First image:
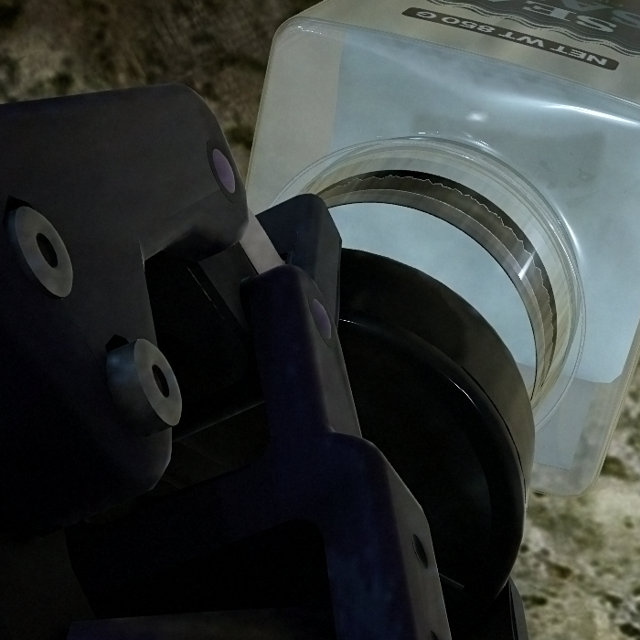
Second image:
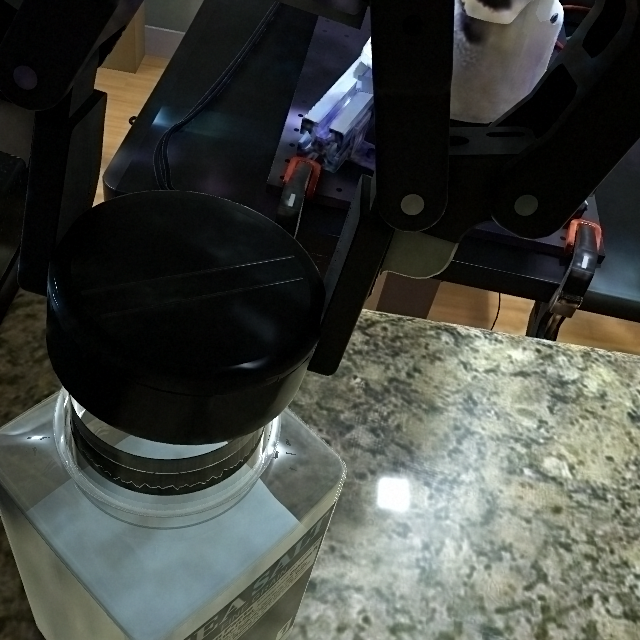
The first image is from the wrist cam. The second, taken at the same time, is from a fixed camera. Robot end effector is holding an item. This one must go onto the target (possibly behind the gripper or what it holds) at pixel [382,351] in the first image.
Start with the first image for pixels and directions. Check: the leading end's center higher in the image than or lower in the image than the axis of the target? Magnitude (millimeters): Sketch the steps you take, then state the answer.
Leading end at (337, 425), target at (382, 351)
Gap along the axis ≈ 17.5 mm
Pushed straight on, it lands at (371, 375)
Its miss has a component of 25.0 px toward the bottom of the picture
Scale that way ≈ 6.16 px/mm
Offset = 25.0 / 6.16 = 4.1 mm
Answer: 4.1 mm lower

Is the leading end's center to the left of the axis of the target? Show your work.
Leading end at (337, 425), target at (382, 351)
Gap along the axis ≈ 17.5 mm
Pushed straight on, it lands at (371, 375)
Its miss has a component of 11.6 px left
Scale that way ≈ 6.53 px/mm
Offset = 11.6 / 6.53 = 1.8 mm
Answer: yes

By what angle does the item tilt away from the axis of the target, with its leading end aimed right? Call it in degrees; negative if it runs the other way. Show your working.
Leading end at (337, 425)
10 mm back along its center line: (322, 464)
If it were straight, that would be at (314, 458)
The difference has a component of 6.8 px right
At about 7.3 px/mm, that's 6.8 / 7.3 = 0.9 mm
Its rear end leans asin(0.9 / 10) = 5° that way, so its leading end points left
Answer: -5

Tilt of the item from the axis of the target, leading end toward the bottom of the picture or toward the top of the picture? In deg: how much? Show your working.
Leading end at (337, 425)
10 mm back along its center line: (322, 464)
If it were straight, that would be at (314, 458)
The difference has a component of 5.7 px toward the bottom of the picture
At about 6.75 px/mm, that's 5.7 / 6.75 = 0.8 mm
Its rear end leans asin(0.8 / 10) = 5° that way, so its leading end points toward the top of the picture
Answer: 5 degrees up

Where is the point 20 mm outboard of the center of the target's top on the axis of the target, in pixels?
(343, 408)

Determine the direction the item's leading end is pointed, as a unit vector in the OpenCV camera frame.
[0.16, -0.45, 0.88]

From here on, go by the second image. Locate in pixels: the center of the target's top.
(171, 374)

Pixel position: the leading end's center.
(181, 339)

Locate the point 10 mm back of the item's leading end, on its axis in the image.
(188, 307)

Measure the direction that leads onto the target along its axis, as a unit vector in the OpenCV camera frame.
[-0.16, 0.66, 0.73]

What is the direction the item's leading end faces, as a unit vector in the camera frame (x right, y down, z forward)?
[-0.27, 0.67, 0.69]

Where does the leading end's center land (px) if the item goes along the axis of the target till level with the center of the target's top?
(179, 387)

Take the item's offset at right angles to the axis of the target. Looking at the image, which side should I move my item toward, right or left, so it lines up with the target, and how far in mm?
Left, 2.1 mm

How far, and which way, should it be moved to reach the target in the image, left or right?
2.1 mm left

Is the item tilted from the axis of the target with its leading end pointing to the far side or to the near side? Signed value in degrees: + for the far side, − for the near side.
-1

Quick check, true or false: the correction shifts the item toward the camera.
False

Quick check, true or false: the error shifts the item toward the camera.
True
